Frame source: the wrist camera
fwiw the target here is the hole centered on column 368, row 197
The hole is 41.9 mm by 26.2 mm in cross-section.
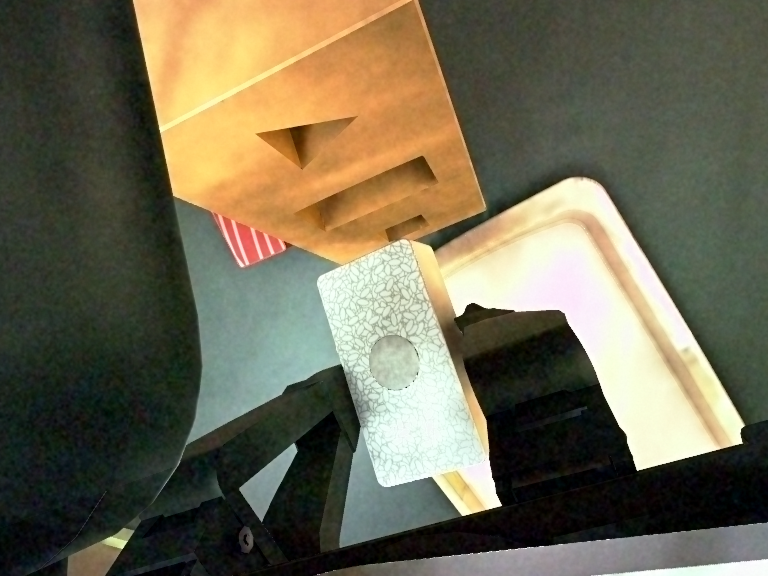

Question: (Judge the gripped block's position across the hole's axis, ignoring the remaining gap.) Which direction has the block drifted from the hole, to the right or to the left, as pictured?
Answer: It has drifted to the left.

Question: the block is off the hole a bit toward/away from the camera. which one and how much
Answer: away, 15.7 mm
